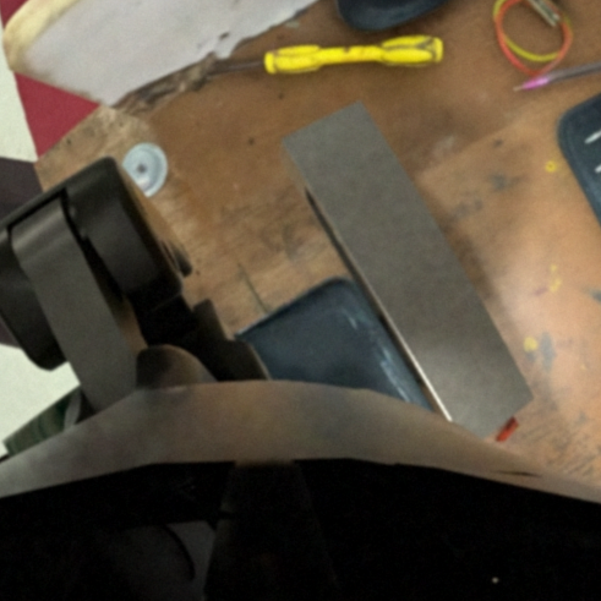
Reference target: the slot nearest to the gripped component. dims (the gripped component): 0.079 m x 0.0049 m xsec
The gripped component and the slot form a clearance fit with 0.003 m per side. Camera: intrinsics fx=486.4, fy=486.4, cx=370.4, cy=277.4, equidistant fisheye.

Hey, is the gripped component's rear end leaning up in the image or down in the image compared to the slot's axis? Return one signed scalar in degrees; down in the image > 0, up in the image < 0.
0.0

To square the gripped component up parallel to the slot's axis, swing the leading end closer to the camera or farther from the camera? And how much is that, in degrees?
0.1° farther

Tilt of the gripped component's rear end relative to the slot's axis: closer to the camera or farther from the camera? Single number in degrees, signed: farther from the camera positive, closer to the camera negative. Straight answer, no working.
+0.1

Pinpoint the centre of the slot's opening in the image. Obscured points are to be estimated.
(363, 289)

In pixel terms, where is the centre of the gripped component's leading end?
(404, 363)

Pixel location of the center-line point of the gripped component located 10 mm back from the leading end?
(380, 379)

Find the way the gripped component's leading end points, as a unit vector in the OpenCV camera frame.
[0.83, -0.51, 0.25]

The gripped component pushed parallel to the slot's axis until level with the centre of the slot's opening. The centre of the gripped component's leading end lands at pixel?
(412, 358)

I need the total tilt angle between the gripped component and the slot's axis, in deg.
0.1
